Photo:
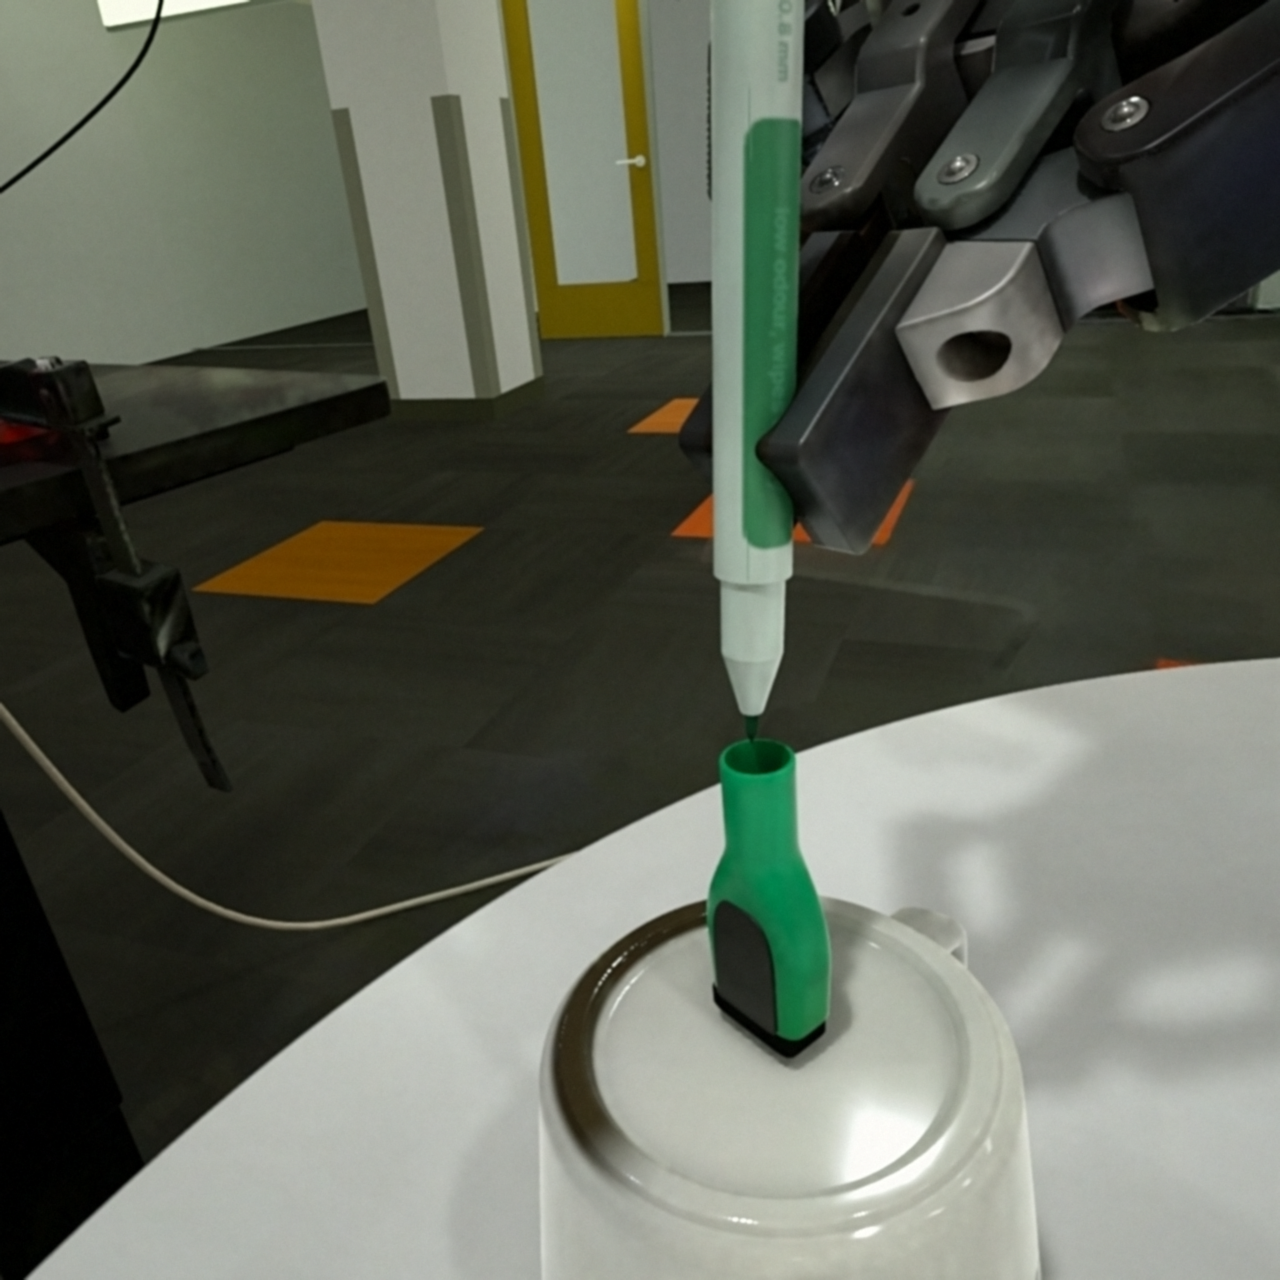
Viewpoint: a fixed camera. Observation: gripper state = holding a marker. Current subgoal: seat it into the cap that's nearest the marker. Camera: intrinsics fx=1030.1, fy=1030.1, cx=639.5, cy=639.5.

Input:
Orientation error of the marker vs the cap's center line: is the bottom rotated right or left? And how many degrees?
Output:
Left, 3 deg
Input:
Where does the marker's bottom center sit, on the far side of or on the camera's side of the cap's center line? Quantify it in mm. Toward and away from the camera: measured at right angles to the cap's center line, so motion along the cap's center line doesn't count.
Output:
Far side, 1 mm
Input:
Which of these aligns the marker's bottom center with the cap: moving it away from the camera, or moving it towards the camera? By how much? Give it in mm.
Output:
Towards, 1 mm
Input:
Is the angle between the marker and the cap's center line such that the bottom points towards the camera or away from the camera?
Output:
Towards
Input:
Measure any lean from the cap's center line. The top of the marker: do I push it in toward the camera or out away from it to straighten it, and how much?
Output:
In toward the camera, 4 degrees
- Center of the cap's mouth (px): (757, 757)
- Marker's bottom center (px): (751, 743)
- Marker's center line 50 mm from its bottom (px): (754, 380)
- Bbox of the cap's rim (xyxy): [724, 740, 790, 774]
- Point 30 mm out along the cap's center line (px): (746, 557)
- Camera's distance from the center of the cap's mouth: 14.7 cm
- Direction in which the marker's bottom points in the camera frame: [0.03, 0.94, 0.34]
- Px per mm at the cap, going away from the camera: 3.7
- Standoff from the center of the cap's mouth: 2 mm
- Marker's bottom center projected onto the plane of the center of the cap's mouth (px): (751, 755)
